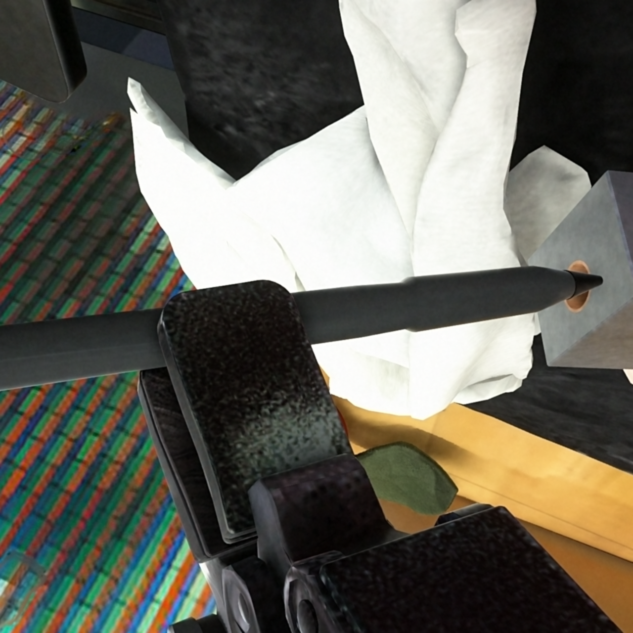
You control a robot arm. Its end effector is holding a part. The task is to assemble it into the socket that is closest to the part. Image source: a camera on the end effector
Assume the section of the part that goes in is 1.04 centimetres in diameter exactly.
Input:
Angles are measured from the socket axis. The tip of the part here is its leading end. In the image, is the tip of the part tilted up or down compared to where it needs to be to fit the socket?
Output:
up
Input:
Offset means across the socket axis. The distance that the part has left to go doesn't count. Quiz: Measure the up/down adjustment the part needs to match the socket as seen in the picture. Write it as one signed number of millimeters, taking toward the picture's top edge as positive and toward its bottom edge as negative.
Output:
-1.8 mm
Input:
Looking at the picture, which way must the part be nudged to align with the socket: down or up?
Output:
Down
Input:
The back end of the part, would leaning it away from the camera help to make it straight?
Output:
Yes
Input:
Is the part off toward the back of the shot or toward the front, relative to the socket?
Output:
Toward the front
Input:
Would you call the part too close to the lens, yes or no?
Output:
Yes
